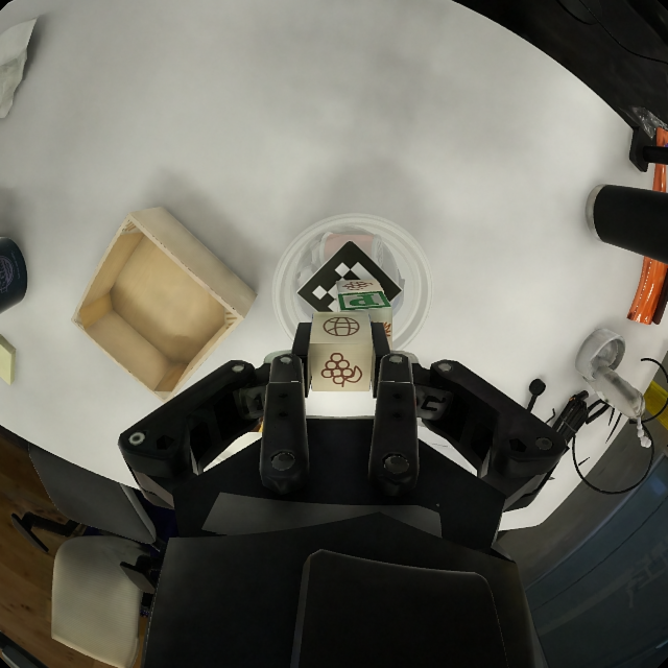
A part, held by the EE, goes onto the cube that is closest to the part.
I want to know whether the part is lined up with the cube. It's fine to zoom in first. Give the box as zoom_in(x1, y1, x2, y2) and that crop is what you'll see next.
zoom_in(260, 240, 470, 450)
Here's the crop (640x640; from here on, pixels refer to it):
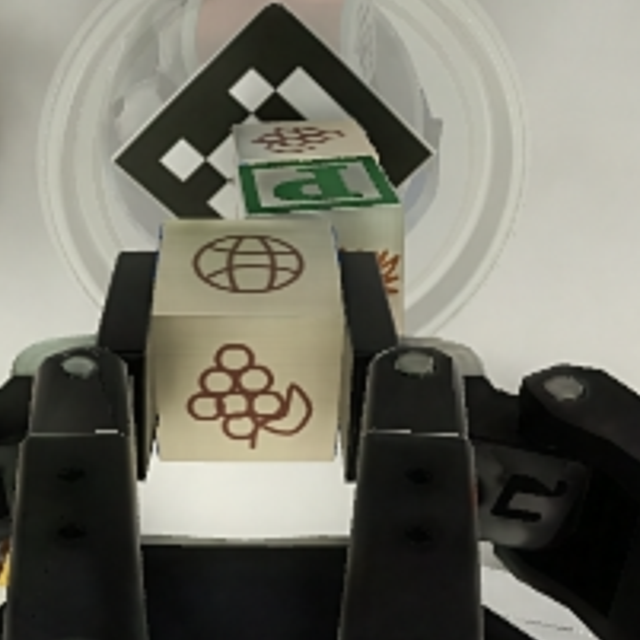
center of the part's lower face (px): (246, 289)
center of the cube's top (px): (327, 283)
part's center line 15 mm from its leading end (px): (247, 339)
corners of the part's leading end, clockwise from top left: (161, 217), (333, 218), (324, 355), (167, 355)
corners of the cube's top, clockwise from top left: (242, 214), (405, 202), (404, 345), (252, 359)
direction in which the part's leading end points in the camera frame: [0.01, -0.55, 0.84]
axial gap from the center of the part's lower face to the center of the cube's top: 5.6 mm
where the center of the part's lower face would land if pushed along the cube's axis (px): (244, 276)
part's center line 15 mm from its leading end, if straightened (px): (252, 328)
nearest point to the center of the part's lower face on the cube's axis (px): (331, 296)
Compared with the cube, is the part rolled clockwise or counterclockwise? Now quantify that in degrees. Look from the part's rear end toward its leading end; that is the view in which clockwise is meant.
3.7° clockwise
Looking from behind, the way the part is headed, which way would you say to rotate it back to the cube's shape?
Counterclockwise.
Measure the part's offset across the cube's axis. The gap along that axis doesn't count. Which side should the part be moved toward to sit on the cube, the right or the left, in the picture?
right
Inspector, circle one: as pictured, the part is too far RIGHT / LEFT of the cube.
Left
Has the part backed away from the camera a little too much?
No
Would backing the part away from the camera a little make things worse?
No
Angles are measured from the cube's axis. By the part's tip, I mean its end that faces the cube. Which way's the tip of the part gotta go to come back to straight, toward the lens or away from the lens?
Away
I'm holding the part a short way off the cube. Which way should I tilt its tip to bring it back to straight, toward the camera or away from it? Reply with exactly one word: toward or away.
away
